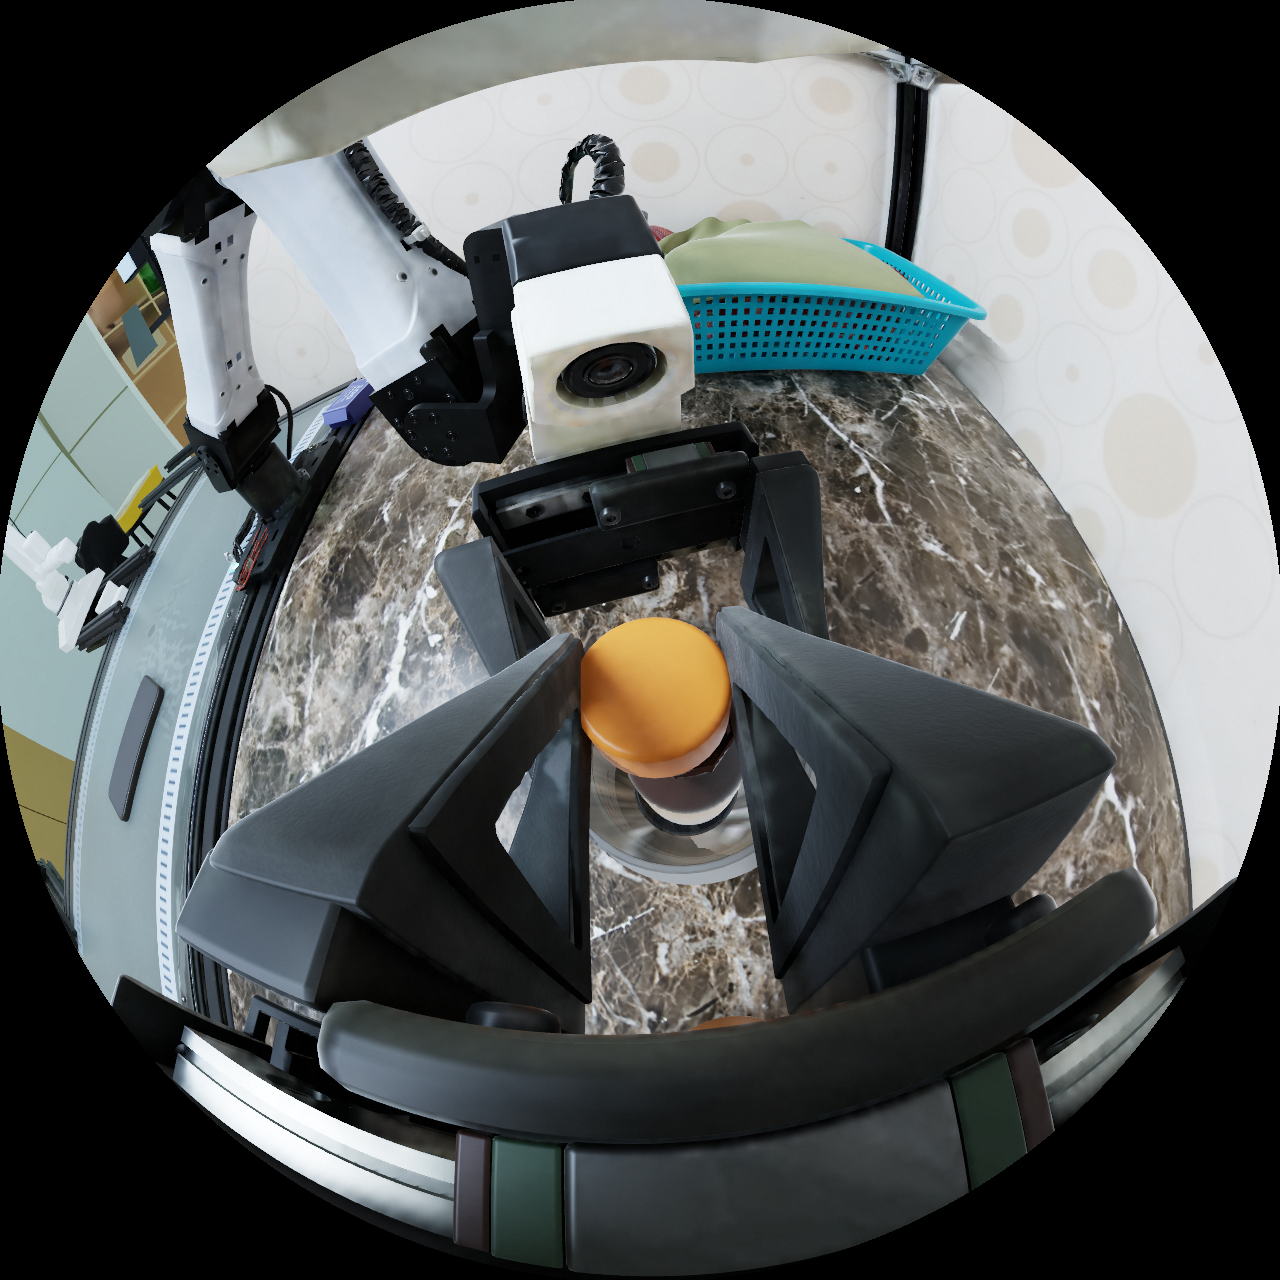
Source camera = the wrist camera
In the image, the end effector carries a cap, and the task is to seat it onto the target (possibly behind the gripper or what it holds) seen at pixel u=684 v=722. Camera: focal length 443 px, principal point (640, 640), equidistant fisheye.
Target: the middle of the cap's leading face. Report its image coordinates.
(657, 708)

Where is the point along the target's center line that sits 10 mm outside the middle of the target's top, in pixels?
(683, 710)

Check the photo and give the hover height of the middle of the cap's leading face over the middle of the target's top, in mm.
16.5

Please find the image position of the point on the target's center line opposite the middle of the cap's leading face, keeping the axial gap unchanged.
(682, 701)

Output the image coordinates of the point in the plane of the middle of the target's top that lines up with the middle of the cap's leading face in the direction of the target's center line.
(662, 728)

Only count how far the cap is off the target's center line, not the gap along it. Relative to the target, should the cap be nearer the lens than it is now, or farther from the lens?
Farther

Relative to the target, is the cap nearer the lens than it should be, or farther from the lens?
Nearer

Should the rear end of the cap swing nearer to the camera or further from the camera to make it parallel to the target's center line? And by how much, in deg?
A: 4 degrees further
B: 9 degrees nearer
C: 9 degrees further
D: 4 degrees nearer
D

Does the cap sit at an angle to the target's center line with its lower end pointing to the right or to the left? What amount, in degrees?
1 degree right

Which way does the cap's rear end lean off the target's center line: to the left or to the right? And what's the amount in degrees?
1 degree left
